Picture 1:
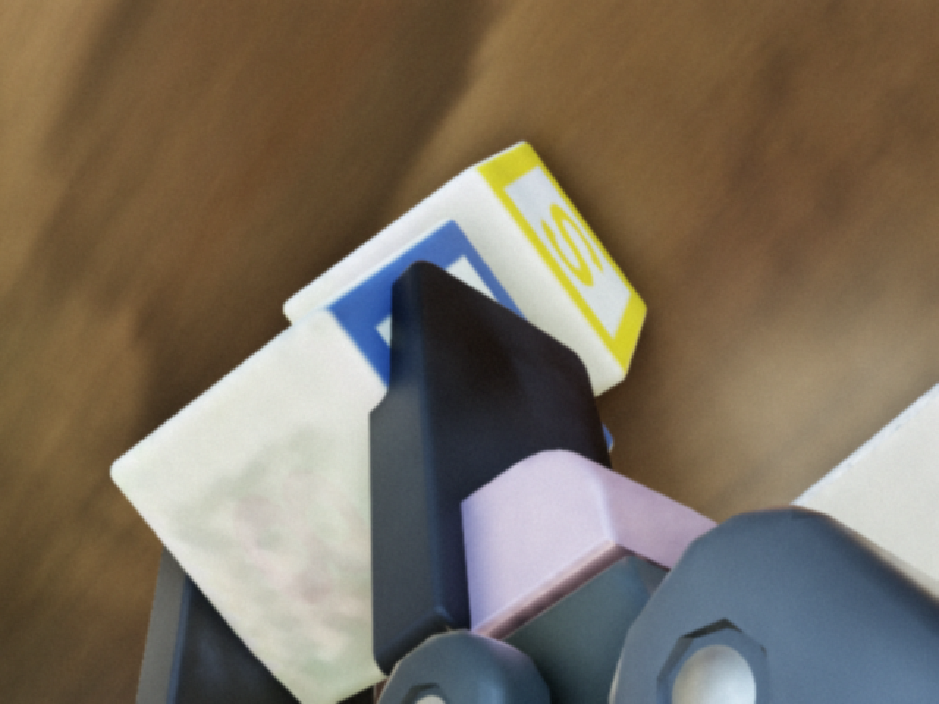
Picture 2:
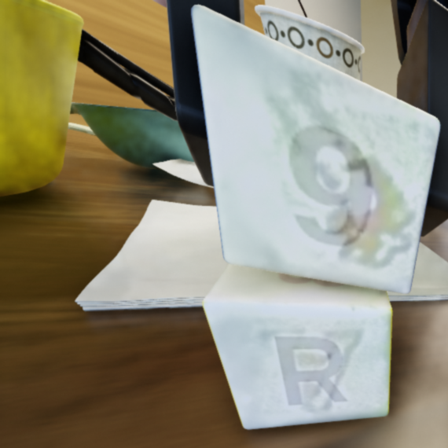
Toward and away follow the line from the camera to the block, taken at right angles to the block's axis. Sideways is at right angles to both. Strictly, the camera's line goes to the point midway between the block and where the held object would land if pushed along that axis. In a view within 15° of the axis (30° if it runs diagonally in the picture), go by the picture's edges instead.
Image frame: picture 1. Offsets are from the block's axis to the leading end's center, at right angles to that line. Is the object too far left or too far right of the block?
left

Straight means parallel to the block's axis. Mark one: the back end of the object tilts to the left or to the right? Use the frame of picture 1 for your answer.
left

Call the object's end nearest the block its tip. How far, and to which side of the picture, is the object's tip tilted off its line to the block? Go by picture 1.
5° to the right

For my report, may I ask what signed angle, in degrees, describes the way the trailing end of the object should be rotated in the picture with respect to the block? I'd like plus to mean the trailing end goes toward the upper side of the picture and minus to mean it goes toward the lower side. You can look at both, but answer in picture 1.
+5°

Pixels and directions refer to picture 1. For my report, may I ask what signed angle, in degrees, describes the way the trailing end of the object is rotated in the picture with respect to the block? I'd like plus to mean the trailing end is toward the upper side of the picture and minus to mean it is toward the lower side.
-5°

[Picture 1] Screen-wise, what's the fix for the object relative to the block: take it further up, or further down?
Take it further up on the screen.

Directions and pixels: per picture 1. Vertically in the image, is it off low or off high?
Low

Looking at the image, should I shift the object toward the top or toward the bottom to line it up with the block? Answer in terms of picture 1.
Shift it toward the top of the image.

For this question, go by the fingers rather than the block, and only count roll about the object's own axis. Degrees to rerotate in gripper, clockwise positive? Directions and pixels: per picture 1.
-8°
